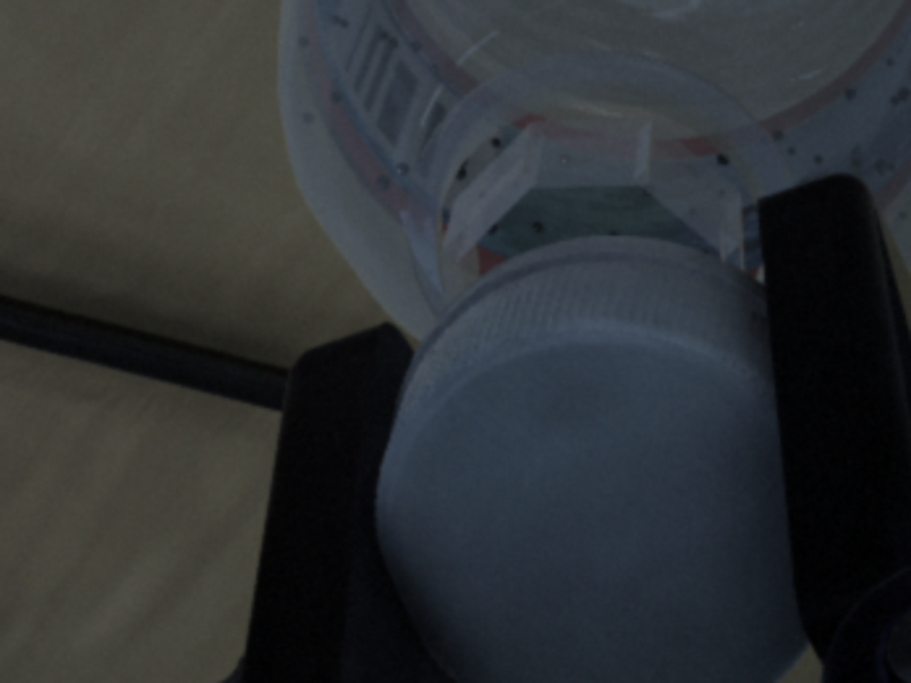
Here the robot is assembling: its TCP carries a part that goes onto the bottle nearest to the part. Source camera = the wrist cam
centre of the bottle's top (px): (592, 303)
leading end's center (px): (623, 448)
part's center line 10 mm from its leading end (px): (607, 524)
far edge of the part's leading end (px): (598, 648)
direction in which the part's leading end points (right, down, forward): [0.13, -0.28, 0.95]
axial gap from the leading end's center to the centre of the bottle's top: 26 mm
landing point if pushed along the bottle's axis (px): (642, 255)
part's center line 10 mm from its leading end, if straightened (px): (614, 541)
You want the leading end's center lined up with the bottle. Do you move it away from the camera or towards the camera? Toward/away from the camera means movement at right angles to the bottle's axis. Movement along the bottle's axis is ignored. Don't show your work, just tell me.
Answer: away
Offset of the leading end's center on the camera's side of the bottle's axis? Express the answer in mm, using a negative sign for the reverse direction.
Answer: 4
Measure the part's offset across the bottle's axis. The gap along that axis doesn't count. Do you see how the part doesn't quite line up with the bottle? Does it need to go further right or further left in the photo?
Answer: It needs to go further left.
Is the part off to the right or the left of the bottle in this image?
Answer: The right
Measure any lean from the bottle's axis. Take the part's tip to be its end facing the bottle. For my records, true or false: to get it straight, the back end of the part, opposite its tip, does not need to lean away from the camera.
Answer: False
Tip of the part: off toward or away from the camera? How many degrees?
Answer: Away, 5.9°
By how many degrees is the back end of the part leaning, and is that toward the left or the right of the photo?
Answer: 2.9°, toward the left.
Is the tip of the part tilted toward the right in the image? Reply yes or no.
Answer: yes
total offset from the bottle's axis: 5 mm
